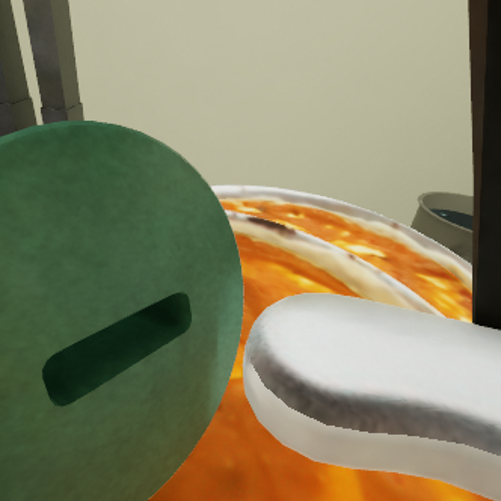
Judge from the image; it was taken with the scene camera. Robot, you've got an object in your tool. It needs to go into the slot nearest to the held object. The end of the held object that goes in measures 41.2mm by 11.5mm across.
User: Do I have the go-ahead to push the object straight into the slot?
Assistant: No. Swing the object's tail end 2° toward the top of the picture and 16° to the near side, pivoting on its leading end. Shift the object 10.2 mm toward the bottom of the picture and 9.0 mm to the near side. Then push it straight in.
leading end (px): (253, 332)
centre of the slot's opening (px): (131, 340)
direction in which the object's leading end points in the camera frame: [-0.86, -0.25, 0.45]
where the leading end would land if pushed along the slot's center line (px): (169, 310)
